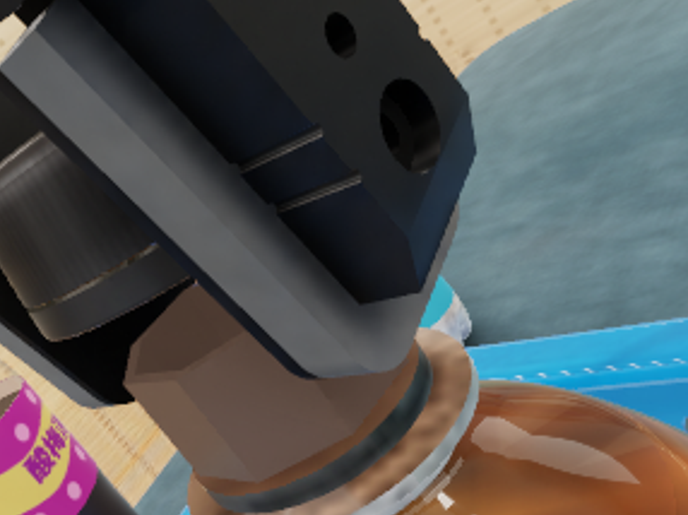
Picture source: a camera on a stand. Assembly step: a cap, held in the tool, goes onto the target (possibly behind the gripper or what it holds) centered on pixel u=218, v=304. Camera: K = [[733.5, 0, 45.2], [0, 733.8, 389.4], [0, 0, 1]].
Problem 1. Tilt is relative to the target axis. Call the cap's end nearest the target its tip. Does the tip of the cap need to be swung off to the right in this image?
Yes.

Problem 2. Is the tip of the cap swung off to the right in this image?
No.

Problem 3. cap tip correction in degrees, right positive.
6

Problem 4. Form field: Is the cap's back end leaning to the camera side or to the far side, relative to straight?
The back end leans 4° to the far side.

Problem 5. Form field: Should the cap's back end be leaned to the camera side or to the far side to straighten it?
The back end should be leaned 4° to the camera side.

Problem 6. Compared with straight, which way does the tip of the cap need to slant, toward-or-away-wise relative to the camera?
Away from the camera

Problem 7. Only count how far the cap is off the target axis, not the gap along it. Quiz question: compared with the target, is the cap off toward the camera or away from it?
Away from it

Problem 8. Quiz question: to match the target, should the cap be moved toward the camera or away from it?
Toward it

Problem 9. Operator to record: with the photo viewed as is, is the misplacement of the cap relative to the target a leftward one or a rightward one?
Leftward
